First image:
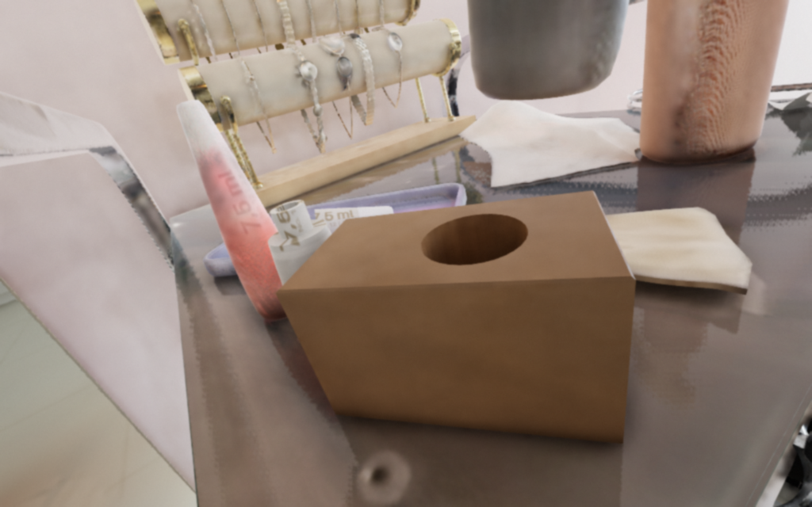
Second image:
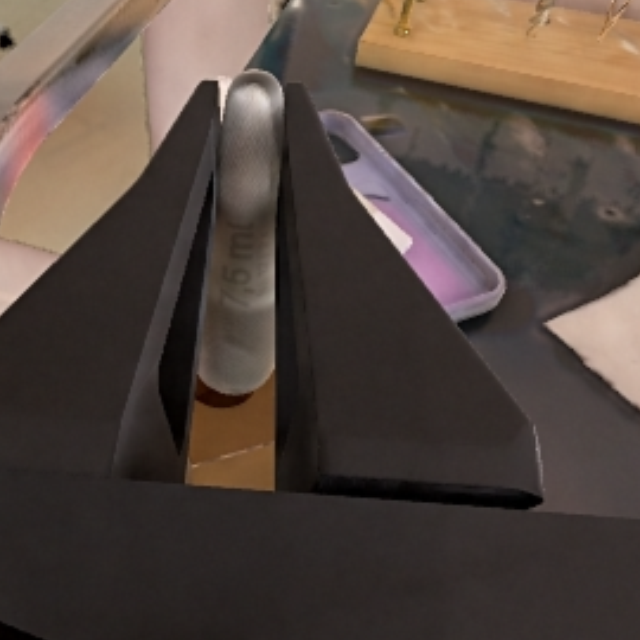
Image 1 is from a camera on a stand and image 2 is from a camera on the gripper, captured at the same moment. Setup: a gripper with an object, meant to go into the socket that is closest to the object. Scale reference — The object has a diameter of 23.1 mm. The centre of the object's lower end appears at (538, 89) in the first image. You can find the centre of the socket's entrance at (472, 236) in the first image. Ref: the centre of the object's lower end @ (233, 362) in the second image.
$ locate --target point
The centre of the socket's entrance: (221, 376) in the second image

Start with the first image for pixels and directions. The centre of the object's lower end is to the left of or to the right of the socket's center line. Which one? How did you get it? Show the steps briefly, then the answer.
Bottom at (538, 89), socket at (472, 236)
Gap along the axis ≈ 28.4 mm
Pushed straight in, it lands at (547, 235)
Its miss has a component of 74.2 px to the right
Scale that way ≈ 4.79 px/mm
Offset = 74.2 / 4.79 = 15.5 mm
Answer: right

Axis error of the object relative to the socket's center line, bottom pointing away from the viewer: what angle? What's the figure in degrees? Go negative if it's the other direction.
3

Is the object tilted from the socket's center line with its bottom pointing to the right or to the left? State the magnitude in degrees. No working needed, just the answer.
left, 7°

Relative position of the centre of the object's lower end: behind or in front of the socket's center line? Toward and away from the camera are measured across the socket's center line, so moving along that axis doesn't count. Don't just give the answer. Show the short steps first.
The first image: bottom at (538, 89), socket at (472, 236)
The second image: bottom at (233, 362), socket at (221, 376)
Let g be the gap along the axis, d the offset away from the first image's camera, and s the offset to the right in the first image
s ≈ 15.5 mm
In the first image it looks 22.9 mm out along the axis: 0.89 g + 0.45 d - 0.05 s = 22.9
In the second image it looks 3.3 mm across the axis (right is positive): 0.9 d + 0.44 s = 3.3
Solving: g = 28.6 mm, d = -3.9 mm
Answer: in front
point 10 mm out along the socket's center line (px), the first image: (465, 195)
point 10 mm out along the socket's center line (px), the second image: (221, 357)
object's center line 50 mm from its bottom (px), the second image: (242, 242)
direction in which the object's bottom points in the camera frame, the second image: [0.01, 0.50, 0.86]
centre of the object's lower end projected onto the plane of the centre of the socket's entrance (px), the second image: (230, 418)

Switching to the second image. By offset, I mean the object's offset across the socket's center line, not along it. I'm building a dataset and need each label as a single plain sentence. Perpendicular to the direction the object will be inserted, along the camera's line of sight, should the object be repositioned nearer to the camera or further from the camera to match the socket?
It should be repositioned further from the camera.

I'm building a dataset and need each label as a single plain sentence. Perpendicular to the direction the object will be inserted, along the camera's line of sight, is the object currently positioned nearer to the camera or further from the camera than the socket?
It is positioned nearer to the camera.
